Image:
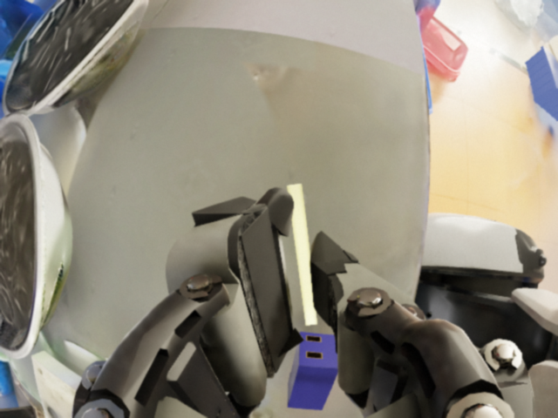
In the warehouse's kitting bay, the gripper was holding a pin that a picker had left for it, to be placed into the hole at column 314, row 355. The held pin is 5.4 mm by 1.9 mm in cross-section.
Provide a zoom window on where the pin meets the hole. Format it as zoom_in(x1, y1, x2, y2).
zoom_in(240, 240, 370, 370)
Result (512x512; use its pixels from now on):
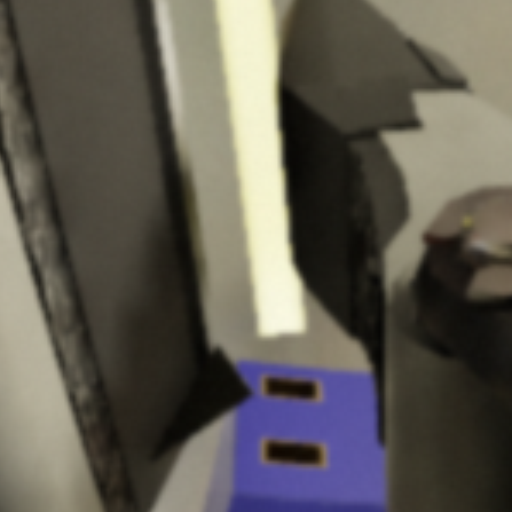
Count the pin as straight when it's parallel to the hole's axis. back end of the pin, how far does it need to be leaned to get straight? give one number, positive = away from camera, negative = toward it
+8.3°
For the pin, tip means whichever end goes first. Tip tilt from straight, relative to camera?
8.3° away from the camera.
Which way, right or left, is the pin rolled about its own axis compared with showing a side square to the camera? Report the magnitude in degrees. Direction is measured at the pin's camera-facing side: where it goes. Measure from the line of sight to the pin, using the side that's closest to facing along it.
Can't tell exactly from this view: somewhere between 6.0° left and 24.0° right. A closer look or another angle would help.
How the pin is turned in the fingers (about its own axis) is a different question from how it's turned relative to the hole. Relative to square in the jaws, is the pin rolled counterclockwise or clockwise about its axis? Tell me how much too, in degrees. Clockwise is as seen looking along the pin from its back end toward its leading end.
Hard to tell from this view: probably between 21.0° clockwise and 9.0° counterclockwise. A closer look or another angle would help.
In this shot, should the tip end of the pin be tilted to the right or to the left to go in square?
It should be tilted to the left.
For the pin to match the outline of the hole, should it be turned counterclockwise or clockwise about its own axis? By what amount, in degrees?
Hard to tell from this view: somewhere between 29.0° clockwise and 1.0° counterclockwise. A closer look or another angle would help.
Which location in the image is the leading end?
[282, 328]
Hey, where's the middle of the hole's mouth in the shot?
[293, 453]
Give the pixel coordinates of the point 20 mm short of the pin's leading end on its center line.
[267, 197]
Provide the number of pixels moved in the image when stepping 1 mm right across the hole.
7.5
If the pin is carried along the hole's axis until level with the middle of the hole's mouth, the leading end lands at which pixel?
[252, 450]
